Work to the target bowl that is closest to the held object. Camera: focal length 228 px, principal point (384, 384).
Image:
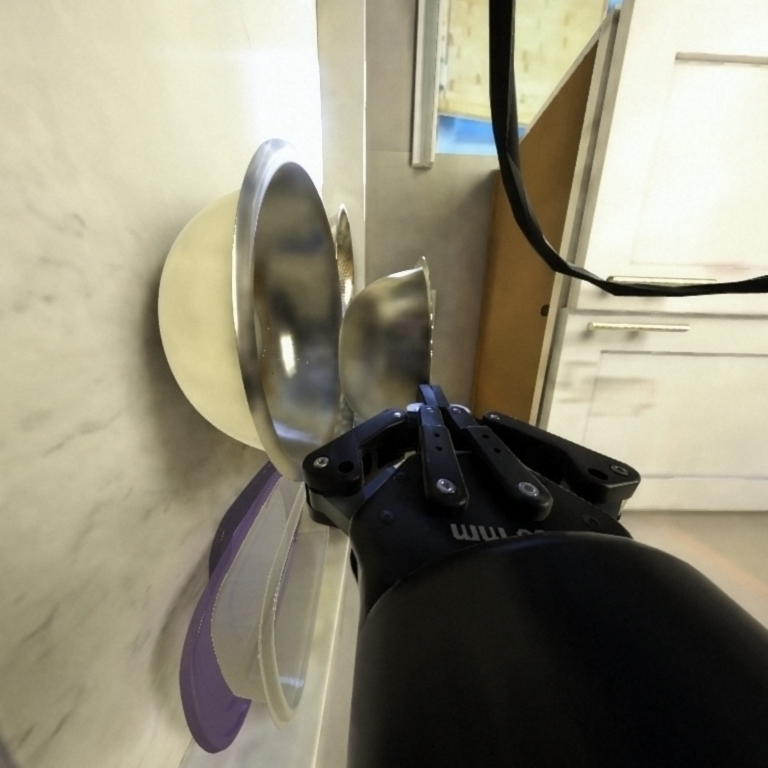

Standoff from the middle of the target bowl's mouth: 32.1 mm
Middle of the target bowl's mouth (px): (313, 335)
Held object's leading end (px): (345, 356)
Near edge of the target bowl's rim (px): (242, 322)
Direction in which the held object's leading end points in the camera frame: [-1.00, -0.02, -0.01]
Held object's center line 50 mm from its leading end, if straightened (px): (390, 357)

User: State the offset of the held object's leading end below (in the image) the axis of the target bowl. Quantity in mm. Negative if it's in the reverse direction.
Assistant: 22.0

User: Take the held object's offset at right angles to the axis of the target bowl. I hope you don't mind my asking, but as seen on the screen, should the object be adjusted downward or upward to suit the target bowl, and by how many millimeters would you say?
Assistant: Upward, 22.0 mm
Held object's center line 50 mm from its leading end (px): (390, 357)
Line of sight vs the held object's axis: 81°

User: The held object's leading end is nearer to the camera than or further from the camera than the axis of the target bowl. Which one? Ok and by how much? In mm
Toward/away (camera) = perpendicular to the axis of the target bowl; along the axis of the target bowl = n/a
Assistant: Hard to tell from this view: probably between 3.0 mm further and 18.0 mm further. I'd look again from closer, or from another side.
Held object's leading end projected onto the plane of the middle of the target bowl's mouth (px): (316, 356)
